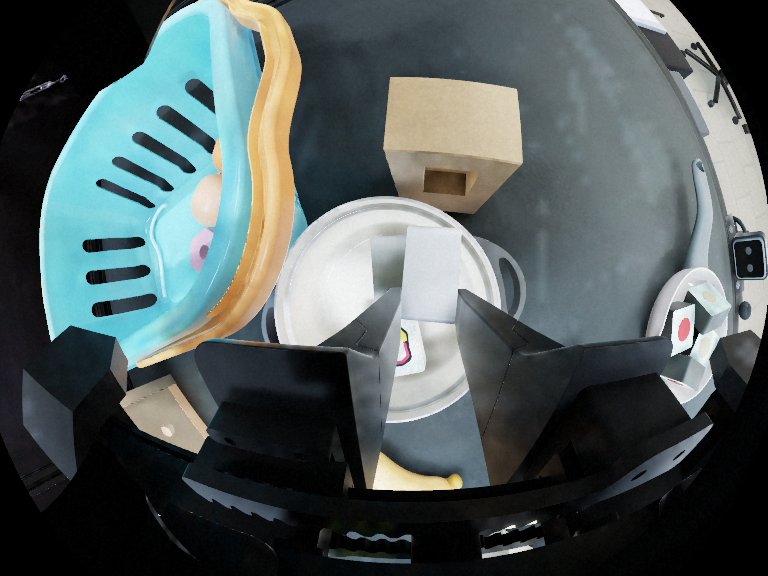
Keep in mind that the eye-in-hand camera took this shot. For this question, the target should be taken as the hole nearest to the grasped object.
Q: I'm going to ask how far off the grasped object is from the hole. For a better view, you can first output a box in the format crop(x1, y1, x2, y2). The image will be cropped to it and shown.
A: crop(300, 150, 520, 370)
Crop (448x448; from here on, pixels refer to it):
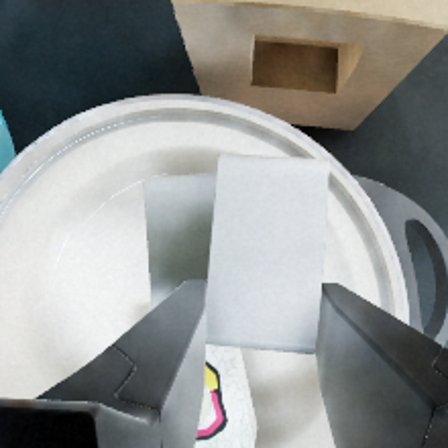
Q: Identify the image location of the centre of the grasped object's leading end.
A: [277, 175]
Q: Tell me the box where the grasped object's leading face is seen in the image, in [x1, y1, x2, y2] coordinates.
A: [218, 150, 329, 195]
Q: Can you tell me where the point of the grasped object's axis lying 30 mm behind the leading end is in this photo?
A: [266, 313]
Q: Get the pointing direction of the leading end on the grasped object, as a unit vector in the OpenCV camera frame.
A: [0.09, -1.00, 0.03]
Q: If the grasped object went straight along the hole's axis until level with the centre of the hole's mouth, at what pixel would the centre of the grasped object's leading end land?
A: [283, 66]
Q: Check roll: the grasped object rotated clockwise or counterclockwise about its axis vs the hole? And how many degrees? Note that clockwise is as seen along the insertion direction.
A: Counterclockwise, 5.7 degrees
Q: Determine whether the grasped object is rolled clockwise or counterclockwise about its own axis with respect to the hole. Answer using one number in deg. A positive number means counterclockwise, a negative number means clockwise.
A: 5.7
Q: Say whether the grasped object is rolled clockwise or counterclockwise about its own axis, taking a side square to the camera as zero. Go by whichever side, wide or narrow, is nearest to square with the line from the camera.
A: Counterclockwise
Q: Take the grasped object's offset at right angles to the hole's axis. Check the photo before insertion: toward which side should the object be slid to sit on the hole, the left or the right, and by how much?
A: The right, 3.8 mm
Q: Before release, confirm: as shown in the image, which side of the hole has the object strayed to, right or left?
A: Left
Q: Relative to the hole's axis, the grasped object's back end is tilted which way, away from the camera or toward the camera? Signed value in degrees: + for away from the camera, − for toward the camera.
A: -6.5
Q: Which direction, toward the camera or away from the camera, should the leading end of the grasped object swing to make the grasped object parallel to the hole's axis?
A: Toward
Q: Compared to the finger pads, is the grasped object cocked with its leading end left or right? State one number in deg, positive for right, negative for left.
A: 4.5
